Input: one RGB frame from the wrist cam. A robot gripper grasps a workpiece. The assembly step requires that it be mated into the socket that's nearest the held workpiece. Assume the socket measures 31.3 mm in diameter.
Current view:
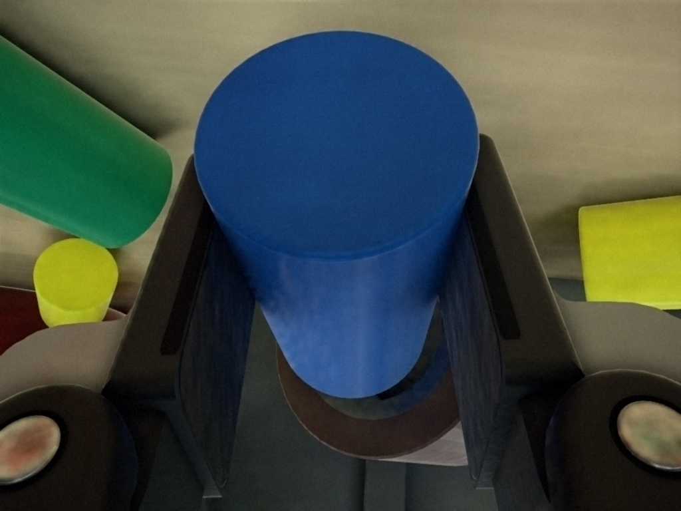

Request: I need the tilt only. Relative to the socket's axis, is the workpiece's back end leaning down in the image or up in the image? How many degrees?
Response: 17 degrees up

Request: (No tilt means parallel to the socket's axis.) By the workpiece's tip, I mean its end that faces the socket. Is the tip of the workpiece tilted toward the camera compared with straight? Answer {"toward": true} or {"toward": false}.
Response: {"toward": false}

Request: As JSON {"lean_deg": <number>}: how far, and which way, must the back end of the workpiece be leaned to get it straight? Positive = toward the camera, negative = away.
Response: {"lean_deg": -23}

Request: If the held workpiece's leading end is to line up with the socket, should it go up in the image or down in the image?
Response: up

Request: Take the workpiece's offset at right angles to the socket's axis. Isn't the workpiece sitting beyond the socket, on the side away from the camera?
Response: No

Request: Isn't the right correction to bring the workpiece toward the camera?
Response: No
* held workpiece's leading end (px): [351, 325]
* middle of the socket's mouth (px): [373, 327]
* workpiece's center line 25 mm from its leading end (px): [347, 273]
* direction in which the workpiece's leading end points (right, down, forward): [0.05, 0.45, 0.89]
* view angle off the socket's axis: 31 degrees
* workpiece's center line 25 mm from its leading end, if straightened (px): [277, 289]
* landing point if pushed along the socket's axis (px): [377, 337]
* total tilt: 28 degrees
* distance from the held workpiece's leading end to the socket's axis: 2 mm
